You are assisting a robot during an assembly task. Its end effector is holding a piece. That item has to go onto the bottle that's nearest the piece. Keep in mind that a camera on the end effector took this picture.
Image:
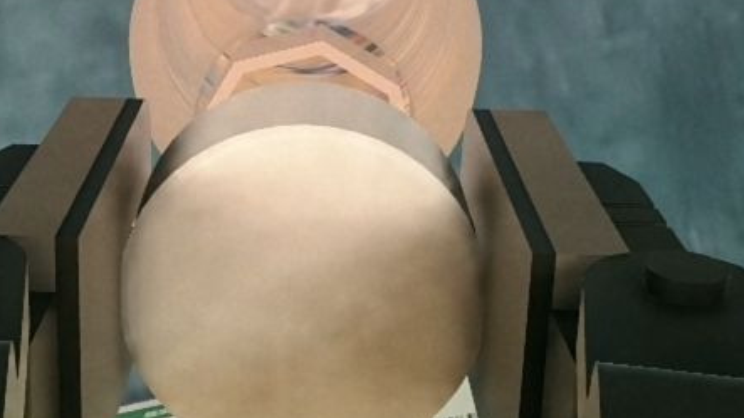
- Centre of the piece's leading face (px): [303, 241]
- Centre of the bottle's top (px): [304, 153]
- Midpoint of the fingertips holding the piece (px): [303, 228]
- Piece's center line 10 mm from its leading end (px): [302, 286]
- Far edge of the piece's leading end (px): [302, 391]
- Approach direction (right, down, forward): [0.03, -0.23, 0.97]
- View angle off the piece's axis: 22°
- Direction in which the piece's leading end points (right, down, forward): [0.03, -0.28, 0.96]
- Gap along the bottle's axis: 25 mm
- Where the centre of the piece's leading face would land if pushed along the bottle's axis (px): [303, 168]
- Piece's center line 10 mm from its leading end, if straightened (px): [303, 280]
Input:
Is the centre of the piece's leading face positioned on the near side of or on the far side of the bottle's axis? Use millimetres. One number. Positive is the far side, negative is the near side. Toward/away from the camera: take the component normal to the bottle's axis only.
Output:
+2
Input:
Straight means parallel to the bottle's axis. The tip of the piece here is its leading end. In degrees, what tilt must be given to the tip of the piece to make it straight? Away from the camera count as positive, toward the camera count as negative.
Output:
+3°
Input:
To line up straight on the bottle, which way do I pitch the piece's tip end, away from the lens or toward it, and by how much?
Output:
Away from the lens, 3°
